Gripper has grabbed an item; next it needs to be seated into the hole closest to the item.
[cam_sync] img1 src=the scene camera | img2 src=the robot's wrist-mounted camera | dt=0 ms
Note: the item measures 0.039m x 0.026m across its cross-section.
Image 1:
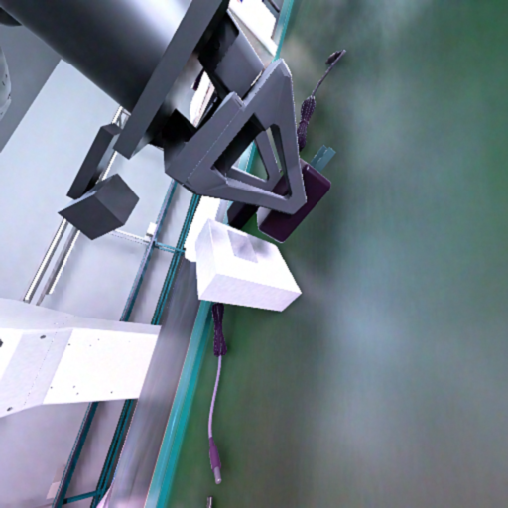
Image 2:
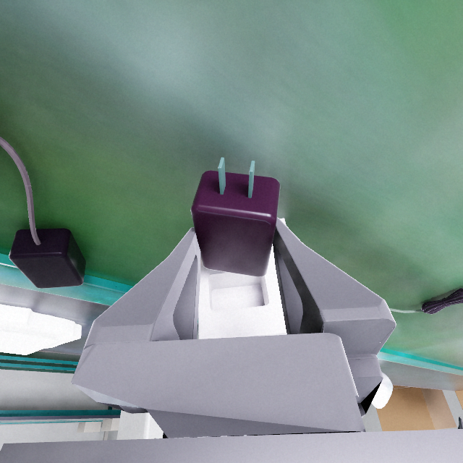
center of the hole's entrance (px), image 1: (242, 246)
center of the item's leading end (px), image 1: (267, 228)
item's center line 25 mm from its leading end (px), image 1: (285, 206)
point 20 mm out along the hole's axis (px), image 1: (253, 230)
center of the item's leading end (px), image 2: (237, 256)
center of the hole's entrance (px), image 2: (237, 289)
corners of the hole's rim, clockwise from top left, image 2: (208, 274), (263, 269), (270, 305), (210, 311)
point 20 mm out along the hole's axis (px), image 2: (237, 276)
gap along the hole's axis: 27.4 mm
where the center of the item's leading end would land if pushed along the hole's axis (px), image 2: (237, 275)
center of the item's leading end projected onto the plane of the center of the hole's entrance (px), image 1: (251, 249)

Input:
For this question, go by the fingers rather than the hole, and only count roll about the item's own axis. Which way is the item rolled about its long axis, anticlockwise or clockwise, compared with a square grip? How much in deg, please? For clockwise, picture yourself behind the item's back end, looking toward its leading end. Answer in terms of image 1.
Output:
12° clockwise

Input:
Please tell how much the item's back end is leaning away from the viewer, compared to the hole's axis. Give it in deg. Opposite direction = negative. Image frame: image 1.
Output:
-1

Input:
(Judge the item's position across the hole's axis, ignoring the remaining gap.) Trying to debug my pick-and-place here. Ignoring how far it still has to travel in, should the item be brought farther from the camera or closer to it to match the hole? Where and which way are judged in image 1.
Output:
Closer

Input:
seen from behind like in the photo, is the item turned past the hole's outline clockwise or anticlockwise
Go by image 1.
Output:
clockwise

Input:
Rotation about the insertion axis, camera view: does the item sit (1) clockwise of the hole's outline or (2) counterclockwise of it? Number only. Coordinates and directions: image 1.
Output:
1

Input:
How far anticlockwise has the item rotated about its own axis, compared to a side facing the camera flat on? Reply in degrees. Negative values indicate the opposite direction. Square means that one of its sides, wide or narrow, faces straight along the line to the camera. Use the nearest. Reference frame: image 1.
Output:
+20

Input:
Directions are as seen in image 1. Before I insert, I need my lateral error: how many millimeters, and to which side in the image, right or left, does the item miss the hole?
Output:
9.2 mm, right

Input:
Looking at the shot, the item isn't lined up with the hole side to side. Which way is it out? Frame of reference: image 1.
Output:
Right
